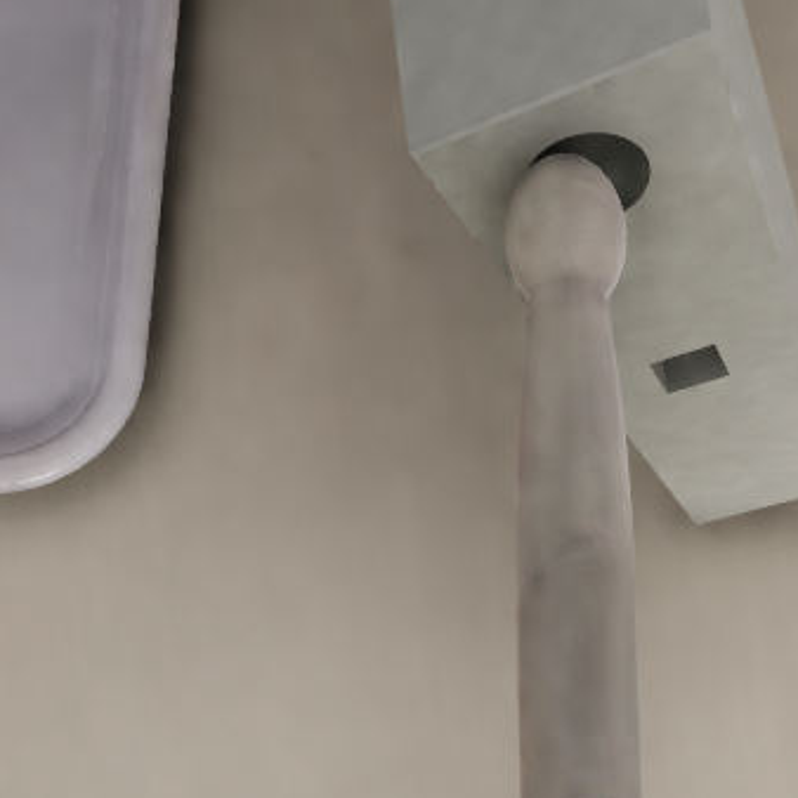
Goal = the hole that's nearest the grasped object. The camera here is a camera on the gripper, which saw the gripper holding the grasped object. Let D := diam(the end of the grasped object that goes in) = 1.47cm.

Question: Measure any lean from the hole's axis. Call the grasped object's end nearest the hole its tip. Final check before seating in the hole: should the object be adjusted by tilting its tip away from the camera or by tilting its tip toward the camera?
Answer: It should be adjusted by tilting its tip 2° away from the camera.
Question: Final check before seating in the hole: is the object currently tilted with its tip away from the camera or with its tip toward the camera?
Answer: It is tilted with its tip 2° toward the camera.
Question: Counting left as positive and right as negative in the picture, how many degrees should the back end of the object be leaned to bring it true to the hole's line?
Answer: -6°
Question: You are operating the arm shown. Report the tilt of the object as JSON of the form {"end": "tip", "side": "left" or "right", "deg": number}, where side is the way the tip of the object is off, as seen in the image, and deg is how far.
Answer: {"end": "tip", "side": "right", "deg": 6}
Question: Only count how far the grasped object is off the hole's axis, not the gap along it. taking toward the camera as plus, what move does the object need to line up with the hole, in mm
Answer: -4.4 mm
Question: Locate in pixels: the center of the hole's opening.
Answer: (586, 181)
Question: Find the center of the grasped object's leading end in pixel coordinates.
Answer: (564, 164)
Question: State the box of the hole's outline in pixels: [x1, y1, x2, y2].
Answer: [522, 132, 650, 225]
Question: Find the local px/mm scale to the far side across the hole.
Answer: 5.5
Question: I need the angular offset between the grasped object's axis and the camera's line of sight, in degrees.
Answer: 54°
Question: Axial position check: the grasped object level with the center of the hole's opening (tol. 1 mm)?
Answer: yes
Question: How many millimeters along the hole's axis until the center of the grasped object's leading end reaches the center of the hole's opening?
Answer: 0.5 mm
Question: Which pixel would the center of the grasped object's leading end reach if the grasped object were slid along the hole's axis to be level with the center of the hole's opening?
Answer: (563, 160)
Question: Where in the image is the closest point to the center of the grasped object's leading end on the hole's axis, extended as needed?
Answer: (587, 185)
